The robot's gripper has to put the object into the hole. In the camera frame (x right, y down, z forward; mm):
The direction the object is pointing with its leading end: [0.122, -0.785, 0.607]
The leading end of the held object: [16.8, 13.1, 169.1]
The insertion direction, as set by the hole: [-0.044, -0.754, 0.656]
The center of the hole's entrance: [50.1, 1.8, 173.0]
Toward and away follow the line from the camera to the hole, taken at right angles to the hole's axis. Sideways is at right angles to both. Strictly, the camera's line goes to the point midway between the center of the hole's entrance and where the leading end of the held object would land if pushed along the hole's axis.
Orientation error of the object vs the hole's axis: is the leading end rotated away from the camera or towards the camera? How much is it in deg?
Towards, 1 deg

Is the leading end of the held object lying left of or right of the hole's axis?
Left

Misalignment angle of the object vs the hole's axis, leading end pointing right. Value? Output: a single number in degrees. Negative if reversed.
10
